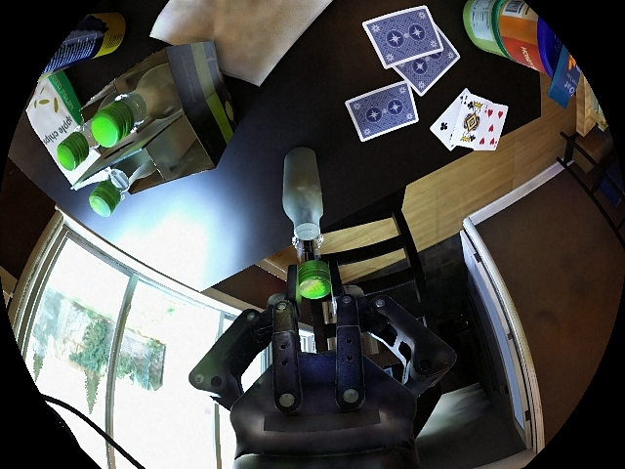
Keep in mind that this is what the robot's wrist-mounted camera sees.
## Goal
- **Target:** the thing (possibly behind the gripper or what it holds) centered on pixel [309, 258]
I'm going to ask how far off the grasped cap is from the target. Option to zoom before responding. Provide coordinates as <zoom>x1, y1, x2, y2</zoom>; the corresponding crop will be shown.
<zoom>260, 210, 360, 310</zoom>
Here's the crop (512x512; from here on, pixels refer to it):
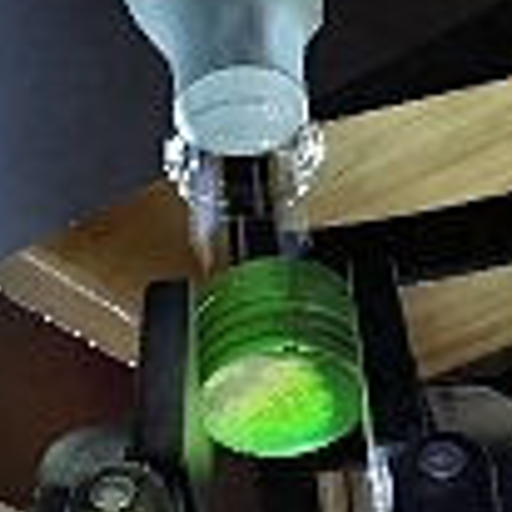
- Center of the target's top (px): (252, 247)
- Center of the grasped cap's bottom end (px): (273, 315)
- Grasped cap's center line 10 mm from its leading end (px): (278, 367)
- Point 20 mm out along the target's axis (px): (260, 349)
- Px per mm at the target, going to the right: 5.8
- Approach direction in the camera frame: [-0.08, -0.76, 0.65]
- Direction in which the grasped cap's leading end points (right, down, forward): [-0.07, -0.62, 0.78]
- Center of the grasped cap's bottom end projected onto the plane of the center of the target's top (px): (263, 203)
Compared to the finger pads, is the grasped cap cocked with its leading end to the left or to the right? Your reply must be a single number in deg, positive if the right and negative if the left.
-1
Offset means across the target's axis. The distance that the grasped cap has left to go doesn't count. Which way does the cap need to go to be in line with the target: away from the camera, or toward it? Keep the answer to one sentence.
It needs to go away from the camera.
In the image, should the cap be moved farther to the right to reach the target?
No
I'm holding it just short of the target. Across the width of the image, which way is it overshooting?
To the right.
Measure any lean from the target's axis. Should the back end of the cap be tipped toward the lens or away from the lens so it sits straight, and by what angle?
Away from the lens, 11°
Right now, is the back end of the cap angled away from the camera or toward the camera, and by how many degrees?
Toward the camera, 11 degrees
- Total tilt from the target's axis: 11°
